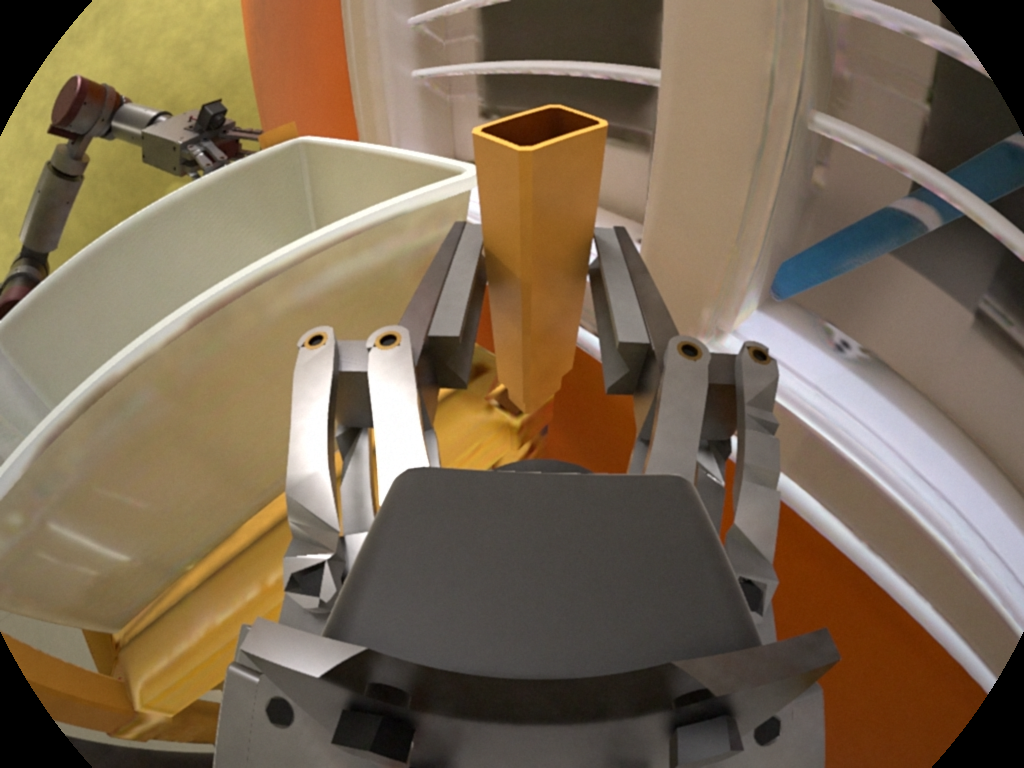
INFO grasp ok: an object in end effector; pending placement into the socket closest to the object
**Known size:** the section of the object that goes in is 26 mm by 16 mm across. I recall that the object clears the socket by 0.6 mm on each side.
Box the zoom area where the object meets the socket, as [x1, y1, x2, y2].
[430, 240, 700, 510]
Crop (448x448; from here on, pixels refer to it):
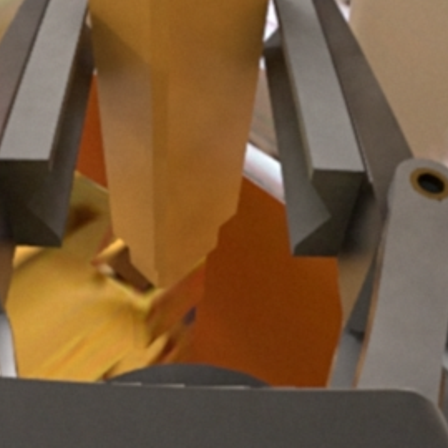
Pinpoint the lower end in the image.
(174, 251)
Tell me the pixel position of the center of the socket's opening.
(148, 253)
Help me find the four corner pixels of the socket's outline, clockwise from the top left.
(102, 262), (156, 220), (193, 243), (139, 288)
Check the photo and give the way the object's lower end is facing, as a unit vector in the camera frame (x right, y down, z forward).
[0.03, 0.52, 0.85]
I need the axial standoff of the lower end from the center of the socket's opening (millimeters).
9.2 mm
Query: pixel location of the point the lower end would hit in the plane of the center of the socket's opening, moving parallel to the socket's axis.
(173, 270)
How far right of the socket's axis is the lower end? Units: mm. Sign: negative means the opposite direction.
+8.6
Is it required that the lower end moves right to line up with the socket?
no
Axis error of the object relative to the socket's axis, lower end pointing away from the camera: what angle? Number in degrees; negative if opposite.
+13.3
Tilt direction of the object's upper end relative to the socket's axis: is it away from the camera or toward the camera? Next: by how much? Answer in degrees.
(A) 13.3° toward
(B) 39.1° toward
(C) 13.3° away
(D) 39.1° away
A
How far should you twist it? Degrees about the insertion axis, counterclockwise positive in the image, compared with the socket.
+5.0
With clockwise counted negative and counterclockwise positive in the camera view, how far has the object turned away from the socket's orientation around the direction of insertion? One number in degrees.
-5.0°
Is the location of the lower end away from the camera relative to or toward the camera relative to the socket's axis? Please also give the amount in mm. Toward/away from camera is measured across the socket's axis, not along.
toward, 7.9 mm
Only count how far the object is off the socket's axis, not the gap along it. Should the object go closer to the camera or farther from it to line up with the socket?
Farther
